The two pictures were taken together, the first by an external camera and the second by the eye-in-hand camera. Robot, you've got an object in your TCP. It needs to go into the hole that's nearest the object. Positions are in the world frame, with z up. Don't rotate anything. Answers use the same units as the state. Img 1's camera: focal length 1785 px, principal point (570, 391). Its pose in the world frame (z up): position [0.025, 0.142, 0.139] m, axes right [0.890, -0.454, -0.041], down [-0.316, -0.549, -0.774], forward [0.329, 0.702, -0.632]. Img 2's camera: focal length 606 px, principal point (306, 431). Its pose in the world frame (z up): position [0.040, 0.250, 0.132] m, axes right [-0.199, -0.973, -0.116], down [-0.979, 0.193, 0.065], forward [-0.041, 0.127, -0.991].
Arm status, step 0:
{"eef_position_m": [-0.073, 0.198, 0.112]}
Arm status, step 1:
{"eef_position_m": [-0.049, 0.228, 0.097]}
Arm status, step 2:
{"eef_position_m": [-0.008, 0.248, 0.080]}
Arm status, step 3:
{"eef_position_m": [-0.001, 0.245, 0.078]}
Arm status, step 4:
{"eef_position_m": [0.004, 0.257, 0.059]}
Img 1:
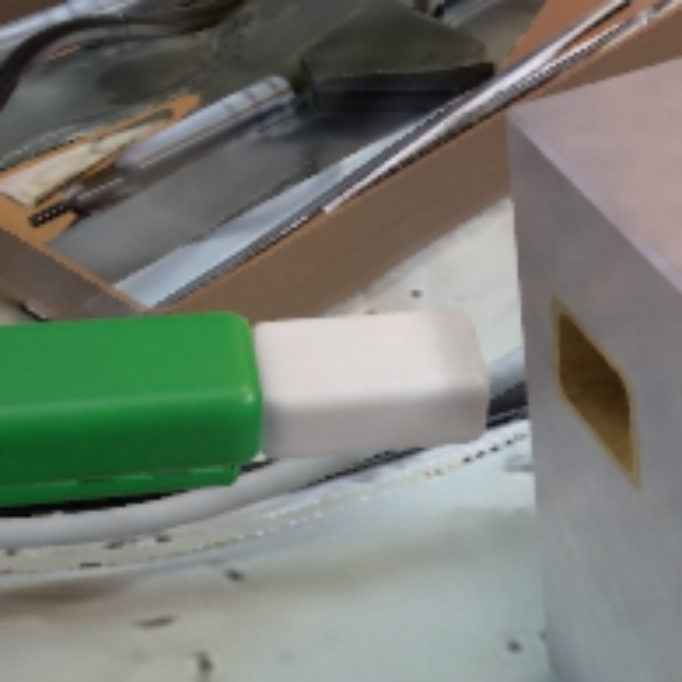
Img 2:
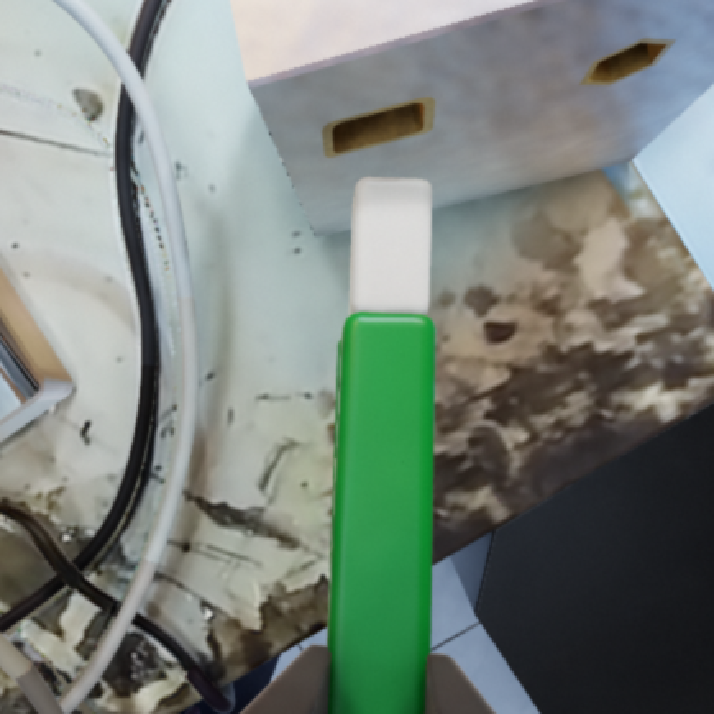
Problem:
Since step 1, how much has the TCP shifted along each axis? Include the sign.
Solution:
[0.053, 0.029, -0.038]
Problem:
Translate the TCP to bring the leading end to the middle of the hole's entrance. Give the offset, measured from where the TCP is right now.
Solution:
[0.010, 0.000, -0.005]
